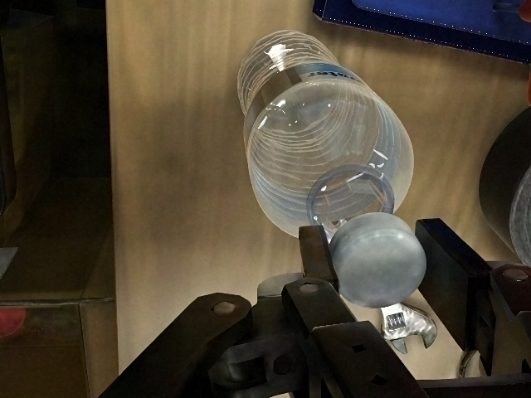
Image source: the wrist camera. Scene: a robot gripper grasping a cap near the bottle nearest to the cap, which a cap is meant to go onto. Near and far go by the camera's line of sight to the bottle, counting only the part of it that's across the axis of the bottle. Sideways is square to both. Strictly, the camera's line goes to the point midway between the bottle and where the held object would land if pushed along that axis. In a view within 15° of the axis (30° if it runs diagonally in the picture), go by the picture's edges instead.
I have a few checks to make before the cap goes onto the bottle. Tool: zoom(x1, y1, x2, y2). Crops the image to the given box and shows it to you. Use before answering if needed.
zoom(250, 150, 430, 330)
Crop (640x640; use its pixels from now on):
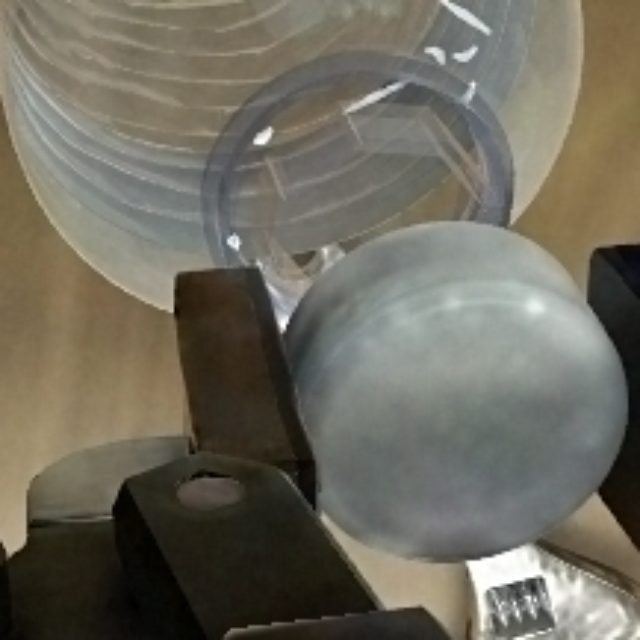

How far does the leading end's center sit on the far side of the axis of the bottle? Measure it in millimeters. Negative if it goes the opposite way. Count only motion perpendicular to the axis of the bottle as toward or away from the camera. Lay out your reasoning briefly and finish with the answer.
Leading end at (433, 361), bottle at (382, 243)
Gap along the axis ≈ 16.0 mm
Pushed straight on, it lands at (390, 268)
Its miss has a component of 26.2 px away from the camera
Scale that way ≈ 9.61 px/mm
Offset = 26.2 / 9.61 = 2.7 mm
So: 2.7

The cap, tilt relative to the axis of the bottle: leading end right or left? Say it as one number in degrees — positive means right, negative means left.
2
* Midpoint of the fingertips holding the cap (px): (425, 360)
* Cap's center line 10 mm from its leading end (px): (461, 433)
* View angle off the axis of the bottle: 31°
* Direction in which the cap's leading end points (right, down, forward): [-0.05, -0.48, 0.88]
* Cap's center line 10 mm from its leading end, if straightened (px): (463, 428)
